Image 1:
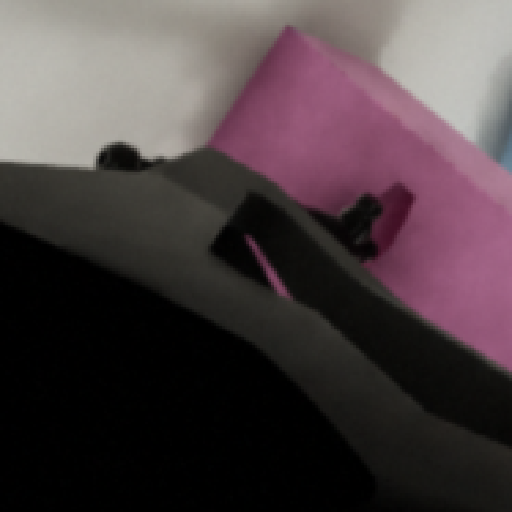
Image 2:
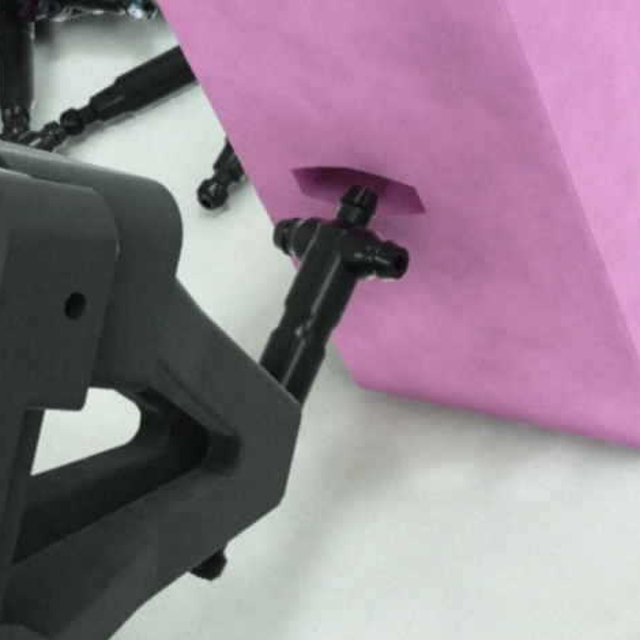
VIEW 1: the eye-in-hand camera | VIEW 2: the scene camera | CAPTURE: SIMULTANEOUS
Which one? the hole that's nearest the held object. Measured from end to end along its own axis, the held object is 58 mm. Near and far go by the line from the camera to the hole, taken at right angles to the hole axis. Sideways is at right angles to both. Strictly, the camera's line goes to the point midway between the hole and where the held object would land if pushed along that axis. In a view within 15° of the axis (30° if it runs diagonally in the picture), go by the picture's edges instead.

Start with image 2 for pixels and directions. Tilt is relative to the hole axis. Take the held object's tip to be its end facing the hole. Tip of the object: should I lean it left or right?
Right.

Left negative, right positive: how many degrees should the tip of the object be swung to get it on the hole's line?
11.5°

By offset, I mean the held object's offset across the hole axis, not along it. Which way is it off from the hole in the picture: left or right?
Right

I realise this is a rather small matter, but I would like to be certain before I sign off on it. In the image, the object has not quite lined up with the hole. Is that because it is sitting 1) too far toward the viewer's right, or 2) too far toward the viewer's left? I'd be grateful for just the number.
1

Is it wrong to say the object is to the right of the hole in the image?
No

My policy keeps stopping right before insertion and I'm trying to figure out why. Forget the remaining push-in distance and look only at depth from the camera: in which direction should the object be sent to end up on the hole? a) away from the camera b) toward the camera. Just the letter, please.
a

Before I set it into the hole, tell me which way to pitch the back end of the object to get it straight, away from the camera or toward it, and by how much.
Toward the camera by 18.3°

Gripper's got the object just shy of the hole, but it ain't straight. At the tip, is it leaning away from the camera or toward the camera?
Toward
